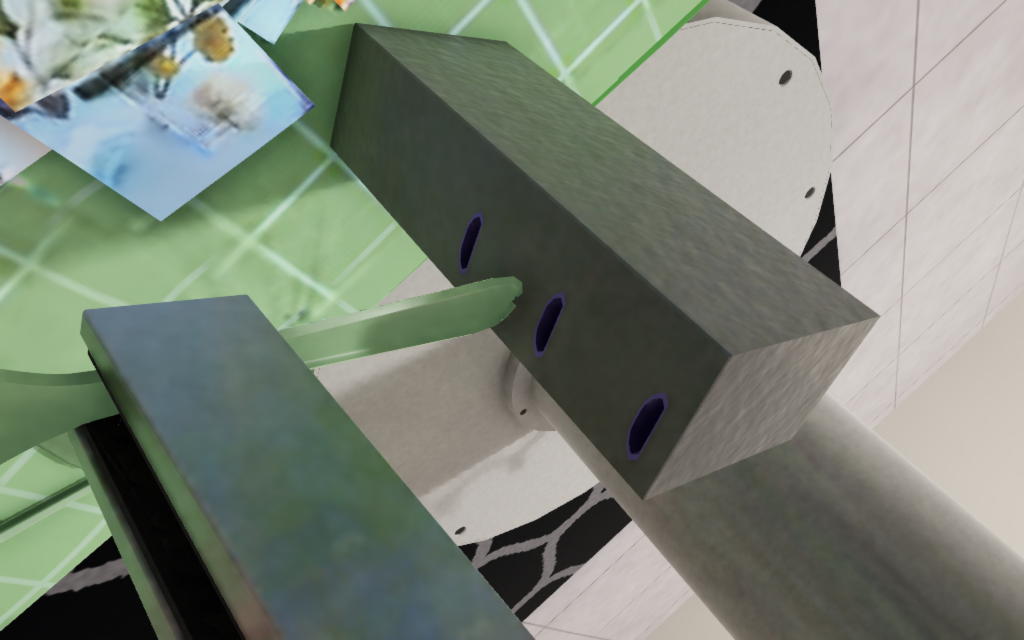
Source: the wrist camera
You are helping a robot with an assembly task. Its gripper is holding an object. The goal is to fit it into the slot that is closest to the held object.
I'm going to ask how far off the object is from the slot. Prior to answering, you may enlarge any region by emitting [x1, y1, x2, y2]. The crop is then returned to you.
[190, 80, 590, 480]
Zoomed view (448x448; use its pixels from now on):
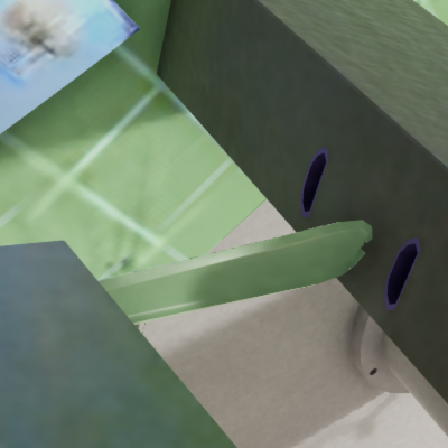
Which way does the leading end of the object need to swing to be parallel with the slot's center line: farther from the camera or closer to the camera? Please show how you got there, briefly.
If it were straight, the object would be seen about 51° from end-on
It's seen about 40° from end-on
Its back end leans 51 - 40 = 11° closer to the camera, so its leading end points farther from the camera
Answer: Closer
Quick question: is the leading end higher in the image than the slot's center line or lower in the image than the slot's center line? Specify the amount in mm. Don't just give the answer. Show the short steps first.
Leading end at (364, 243), slot at (400, 272)
Gap along the axis ≈ 9.0 mm
Pushed straight in, it lands at (397, 238)
Its miss has a component of 34.3 px up in the image
Scale that way ≈ 4.76 px/mm
Offset = 34.3 / 4.76 = 7.2 mm
Answer: 7.2 mm higher
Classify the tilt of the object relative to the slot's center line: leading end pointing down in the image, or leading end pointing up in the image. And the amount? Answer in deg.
4 deg up
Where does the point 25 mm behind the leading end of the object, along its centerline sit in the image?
(278, 263)
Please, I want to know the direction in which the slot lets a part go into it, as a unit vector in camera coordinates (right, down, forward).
[0.77, -0.13, 0.62]
